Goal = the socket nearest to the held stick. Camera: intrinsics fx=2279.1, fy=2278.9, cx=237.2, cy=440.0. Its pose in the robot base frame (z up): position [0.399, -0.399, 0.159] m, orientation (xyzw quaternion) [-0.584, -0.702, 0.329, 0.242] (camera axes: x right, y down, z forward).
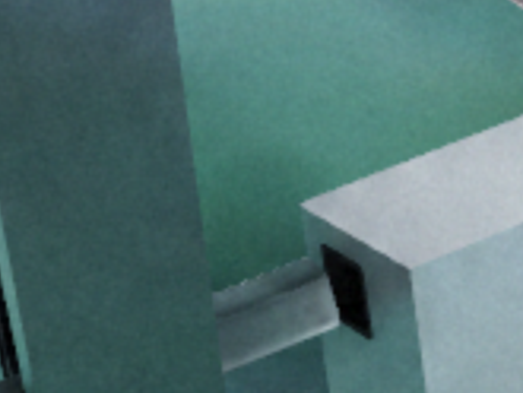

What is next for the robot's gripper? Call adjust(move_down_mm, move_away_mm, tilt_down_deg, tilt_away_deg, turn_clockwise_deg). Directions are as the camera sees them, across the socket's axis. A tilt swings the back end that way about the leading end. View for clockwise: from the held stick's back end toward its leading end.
adjust(0.9, -1.7, 0, -12, 2)
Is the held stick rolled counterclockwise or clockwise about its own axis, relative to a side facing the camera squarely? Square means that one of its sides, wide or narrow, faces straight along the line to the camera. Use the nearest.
Clockwise
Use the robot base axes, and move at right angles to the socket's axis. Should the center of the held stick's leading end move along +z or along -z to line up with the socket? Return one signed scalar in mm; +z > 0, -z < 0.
0.5
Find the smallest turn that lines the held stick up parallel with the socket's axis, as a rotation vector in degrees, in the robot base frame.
[-6, -5, 9]
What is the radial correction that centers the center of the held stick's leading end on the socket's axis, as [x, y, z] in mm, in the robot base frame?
[1.3, 1.2, 0.5]
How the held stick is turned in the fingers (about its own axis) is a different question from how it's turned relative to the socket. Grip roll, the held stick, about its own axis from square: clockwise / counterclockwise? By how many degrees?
2 deg counterclockwise
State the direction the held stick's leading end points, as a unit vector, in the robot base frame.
[-0.55, 0.82, 0.14]
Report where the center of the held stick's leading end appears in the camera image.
(325, 290)
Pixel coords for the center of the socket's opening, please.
(346, 291)
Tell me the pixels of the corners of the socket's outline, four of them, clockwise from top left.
(325, 250), (359, 271), (368, 332), (334, 311)
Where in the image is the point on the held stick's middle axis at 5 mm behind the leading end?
(274, 311)
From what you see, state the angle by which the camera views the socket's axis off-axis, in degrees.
65
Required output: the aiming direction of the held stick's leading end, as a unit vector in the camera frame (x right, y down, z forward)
[0.91, -0.38, 0.16]
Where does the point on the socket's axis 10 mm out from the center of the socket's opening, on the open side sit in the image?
(249, 331)
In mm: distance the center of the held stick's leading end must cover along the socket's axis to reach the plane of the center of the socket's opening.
1.1 mm
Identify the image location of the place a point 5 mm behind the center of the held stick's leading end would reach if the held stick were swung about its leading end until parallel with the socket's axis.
(277, 309)
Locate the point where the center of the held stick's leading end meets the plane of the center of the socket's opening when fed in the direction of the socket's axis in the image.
(335, 285)
